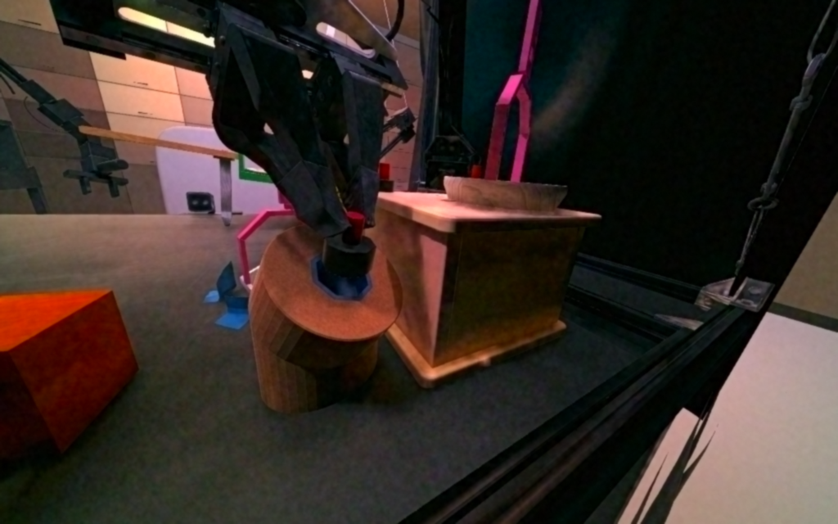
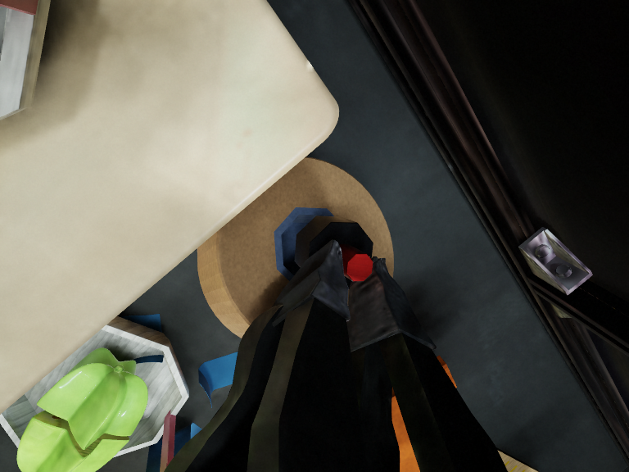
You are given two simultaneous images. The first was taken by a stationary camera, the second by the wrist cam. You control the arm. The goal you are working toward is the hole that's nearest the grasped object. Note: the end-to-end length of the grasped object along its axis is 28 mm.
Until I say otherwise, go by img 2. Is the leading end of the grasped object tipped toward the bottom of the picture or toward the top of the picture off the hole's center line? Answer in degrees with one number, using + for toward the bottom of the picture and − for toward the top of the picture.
-19

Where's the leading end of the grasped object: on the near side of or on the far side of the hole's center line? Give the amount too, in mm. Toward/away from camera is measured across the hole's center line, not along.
0.2 mm to the far side

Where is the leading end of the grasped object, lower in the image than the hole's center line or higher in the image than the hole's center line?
lower

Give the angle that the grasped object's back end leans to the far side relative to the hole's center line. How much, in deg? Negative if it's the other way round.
-13

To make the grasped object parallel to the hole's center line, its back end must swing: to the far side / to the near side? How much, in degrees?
13° to the far side

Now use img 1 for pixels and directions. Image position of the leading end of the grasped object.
x=347, y=265

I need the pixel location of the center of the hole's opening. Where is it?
x=343, y=274

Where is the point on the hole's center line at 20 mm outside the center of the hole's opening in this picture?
x=358, y=250

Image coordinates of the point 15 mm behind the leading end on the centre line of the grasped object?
x=351, y=240

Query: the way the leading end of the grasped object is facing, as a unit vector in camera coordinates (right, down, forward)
[-0.25, 0.87, 0.43]

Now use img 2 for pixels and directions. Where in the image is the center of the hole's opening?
x=315, y=249

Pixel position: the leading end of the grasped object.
x=325, y=247

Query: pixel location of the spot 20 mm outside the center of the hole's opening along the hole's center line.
x=341, y=239

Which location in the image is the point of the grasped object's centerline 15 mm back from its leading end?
x=342, y=257

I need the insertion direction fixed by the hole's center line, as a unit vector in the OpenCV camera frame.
[-0.46, 0.20, 0.87]

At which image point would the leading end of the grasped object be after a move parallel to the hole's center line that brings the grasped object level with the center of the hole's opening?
x=316, y=251

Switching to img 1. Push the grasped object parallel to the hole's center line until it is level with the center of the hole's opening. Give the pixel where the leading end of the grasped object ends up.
x=341, y=273

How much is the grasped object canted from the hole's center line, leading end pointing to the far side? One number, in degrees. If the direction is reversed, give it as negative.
-12

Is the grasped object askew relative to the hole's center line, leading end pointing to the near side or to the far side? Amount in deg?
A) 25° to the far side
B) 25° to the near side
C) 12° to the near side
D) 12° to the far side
C
